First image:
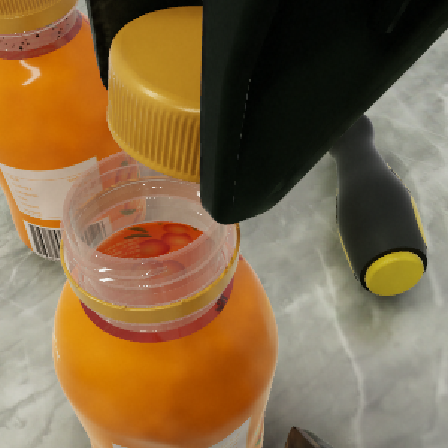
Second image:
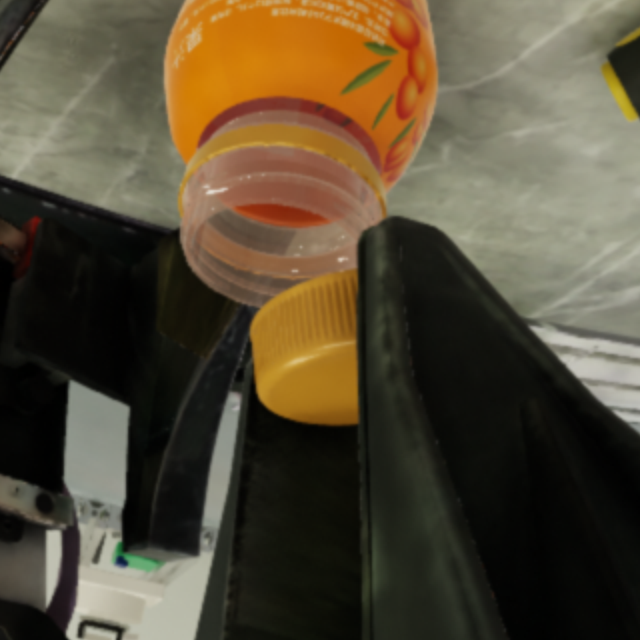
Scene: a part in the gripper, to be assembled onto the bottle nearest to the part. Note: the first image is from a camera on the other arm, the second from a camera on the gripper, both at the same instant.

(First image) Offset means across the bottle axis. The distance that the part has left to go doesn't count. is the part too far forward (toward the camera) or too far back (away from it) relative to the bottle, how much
too far back, 9 mm
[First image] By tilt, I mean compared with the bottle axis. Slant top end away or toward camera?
toward
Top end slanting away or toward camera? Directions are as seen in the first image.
away
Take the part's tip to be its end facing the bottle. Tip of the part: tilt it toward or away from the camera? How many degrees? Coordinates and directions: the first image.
Away, 5°
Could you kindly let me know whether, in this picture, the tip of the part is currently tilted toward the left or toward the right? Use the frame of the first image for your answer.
The tip is tilted toward the left.
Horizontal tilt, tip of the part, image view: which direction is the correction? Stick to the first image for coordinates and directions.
Right
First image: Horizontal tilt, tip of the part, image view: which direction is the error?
Left
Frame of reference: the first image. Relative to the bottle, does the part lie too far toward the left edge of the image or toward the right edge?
It lies too far toward the right edge.
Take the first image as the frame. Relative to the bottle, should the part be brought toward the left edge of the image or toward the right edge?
It should be brought toward the left edge.
